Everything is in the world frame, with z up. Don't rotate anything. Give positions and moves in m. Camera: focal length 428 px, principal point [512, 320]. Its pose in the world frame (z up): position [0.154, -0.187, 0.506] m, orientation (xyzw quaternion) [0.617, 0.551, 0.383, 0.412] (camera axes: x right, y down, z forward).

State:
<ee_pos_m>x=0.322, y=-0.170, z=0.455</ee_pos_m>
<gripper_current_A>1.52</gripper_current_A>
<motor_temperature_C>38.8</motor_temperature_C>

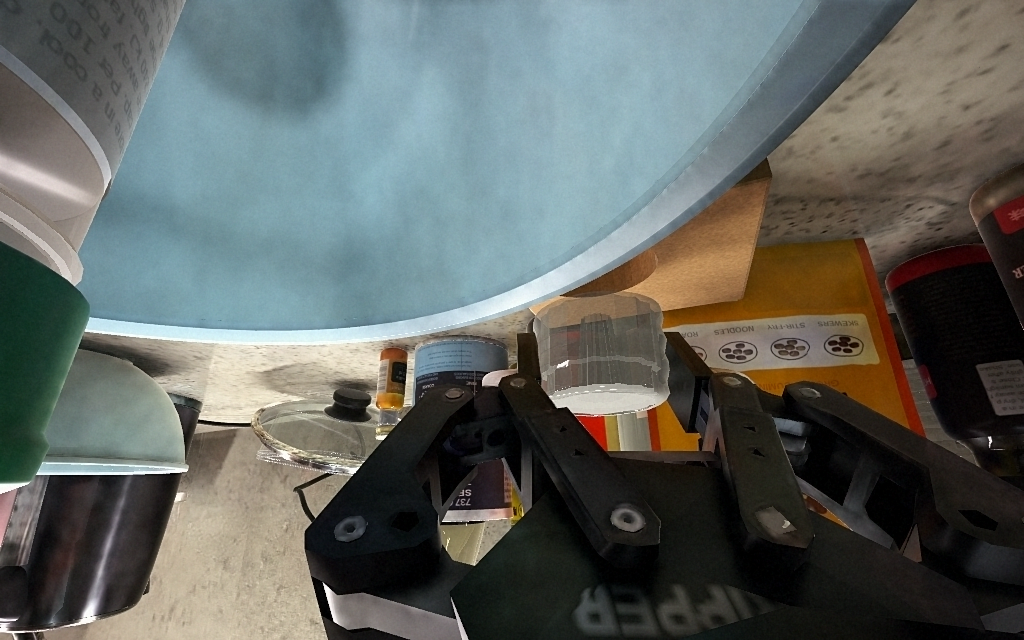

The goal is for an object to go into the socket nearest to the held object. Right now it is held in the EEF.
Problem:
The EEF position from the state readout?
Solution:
x=0.322, y=-0.170, z=0.455

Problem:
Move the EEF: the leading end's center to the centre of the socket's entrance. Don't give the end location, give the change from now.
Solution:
x=-0.003, y=0.000, z=-0.020
